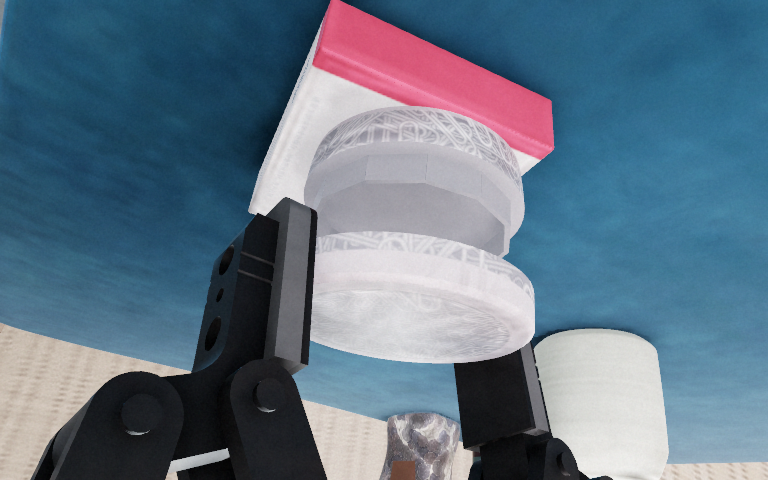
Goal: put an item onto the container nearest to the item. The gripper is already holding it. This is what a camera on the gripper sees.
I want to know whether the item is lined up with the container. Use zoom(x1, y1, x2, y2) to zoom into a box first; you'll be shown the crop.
zoom(160, 30, 600, 470)
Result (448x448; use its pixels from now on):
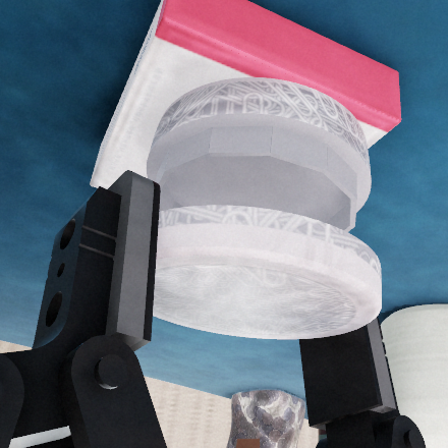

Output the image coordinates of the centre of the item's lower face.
(247, 266)

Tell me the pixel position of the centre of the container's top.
(253, 212)

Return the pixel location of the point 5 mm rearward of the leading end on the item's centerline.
(244, 285)

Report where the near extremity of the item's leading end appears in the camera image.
(252, 206)

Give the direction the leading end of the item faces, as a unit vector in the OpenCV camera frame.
[0.12, -0.89, 0.45]

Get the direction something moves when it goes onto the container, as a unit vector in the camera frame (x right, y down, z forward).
[0.11, -0.87, 0.49]

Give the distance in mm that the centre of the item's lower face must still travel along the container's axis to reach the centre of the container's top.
20 mm

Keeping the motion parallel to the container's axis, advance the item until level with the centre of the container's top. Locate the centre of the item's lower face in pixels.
(254, 196)

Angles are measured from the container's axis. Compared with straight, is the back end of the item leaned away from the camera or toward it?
Away from the camera

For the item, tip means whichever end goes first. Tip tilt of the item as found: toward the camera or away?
As found, the tip is tilted 3° toward the camera.

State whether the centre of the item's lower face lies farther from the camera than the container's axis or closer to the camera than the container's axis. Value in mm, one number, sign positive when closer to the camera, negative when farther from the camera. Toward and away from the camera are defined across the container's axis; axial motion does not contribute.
8
